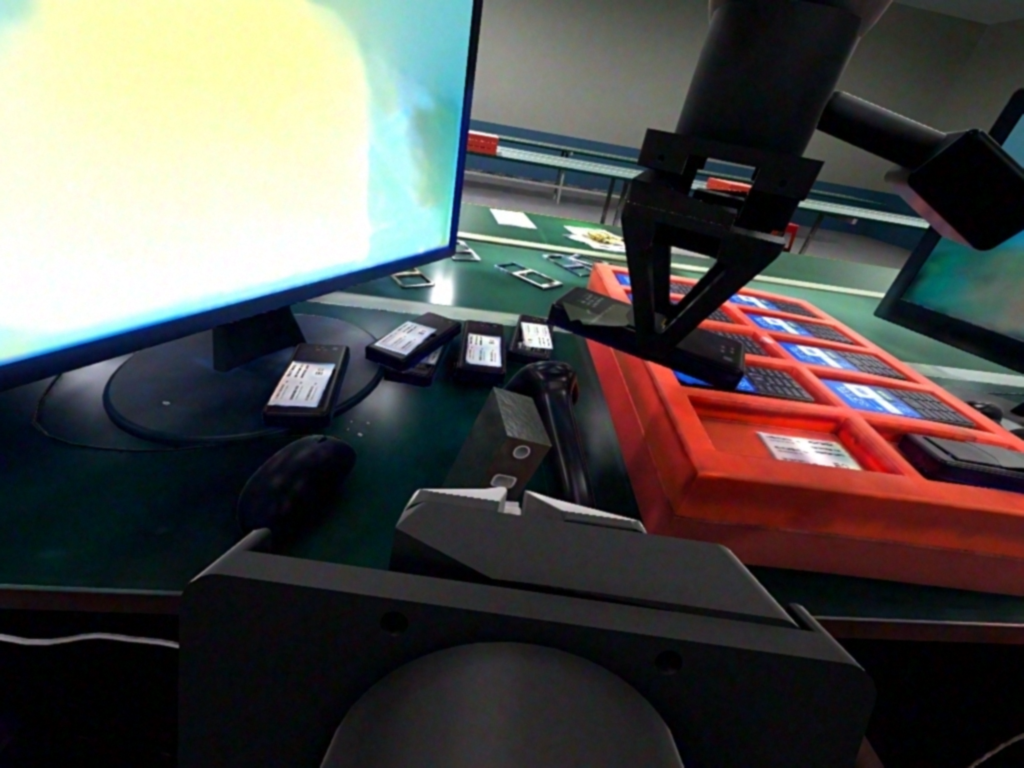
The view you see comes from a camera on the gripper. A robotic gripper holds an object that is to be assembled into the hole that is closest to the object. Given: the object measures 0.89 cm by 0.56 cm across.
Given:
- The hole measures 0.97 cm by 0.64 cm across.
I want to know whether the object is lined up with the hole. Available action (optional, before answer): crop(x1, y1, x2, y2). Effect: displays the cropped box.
crop(440, 440, 550, 550)
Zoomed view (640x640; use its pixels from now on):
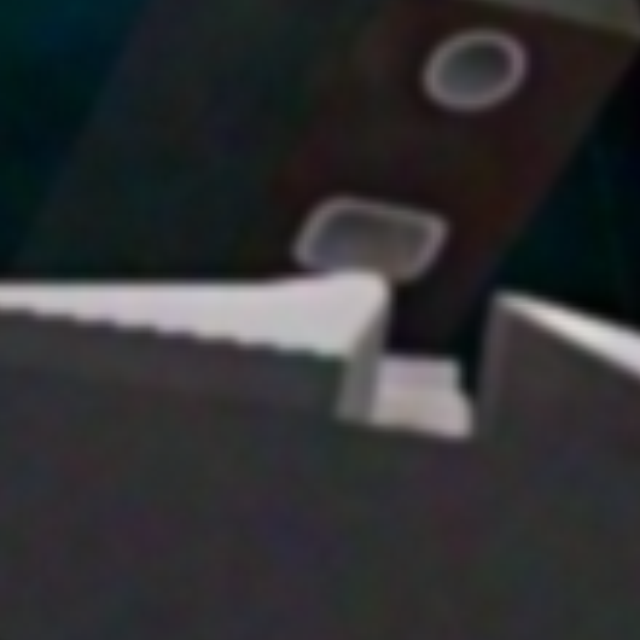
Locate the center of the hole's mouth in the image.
[370, 241]
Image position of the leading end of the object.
[411, 365]
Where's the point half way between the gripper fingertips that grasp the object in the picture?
[423, 377]
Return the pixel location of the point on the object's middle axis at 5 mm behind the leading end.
[408, 407]
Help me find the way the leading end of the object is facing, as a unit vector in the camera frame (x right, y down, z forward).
[0.03, -0.32, 0.95]
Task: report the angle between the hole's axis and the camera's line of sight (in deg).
49
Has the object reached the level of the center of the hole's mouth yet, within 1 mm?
No
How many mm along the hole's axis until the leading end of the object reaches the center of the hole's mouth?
18.2 mm
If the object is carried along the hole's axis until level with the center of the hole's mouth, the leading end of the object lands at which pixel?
[366, 187]
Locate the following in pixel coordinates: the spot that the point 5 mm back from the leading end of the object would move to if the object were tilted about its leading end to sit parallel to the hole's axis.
[424, 420]
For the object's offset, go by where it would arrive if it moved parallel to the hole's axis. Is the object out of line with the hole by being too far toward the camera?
Yes
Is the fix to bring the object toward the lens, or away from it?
Away from the lens, 6.3 mm.
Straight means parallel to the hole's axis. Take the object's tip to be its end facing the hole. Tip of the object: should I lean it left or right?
Left.
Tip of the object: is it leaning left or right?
Right.
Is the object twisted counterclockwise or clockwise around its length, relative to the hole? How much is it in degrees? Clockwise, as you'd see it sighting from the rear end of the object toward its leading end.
22 degrees counterclockwise
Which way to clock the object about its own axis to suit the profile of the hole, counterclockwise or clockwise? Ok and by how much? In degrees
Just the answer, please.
22 degrees clockwise
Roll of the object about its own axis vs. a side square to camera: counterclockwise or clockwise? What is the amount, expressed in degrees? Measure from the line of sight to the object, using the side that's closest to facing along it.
0 degrees
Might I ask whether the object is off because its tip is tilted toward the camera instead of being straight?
No
